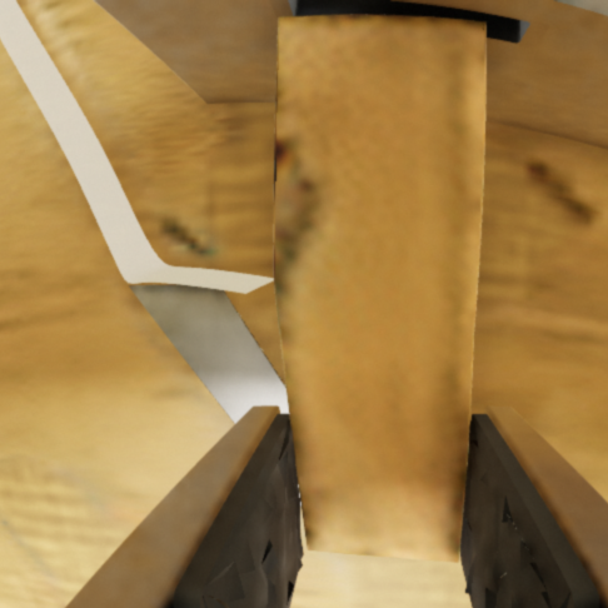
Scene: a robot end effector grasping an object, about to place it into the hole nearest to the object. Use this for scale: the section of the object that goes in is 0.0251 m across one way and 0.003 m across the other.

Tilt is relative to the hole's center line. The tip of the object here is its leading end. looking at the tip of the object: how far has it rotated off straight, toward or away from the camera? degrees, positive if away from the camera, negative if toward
-7°

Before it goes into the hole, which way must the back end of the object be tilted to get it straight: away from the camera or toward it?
The back end must be tilted 7° toward the camera.

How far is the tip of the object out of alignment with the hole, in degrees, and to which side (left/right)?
6 degrees, left

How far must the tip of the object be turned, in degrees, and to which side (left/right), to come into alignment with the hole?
6 degrees, right

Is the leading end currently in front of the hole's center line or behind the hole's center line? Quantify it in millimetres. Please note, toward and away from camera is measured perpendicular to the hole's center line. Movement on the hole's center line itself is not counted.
In front, 1 mm

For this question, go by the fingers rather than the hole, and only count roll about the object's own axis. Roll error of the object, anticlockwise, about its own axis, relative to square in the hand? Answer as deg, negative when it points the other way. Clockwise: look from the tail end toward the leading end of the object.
0
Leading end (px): [381, 16]
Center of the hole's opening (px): [408, 14]
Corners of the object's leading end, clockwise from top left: [277, 16], [486, 17], [481, 25], [281, 24]
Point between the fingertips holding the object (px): [381, 489]

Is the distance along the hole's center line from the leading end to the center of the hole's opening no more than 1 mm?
Yes
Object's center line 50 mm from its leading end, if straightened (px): [342, 408]
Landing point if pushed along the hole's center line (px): [382, 10]
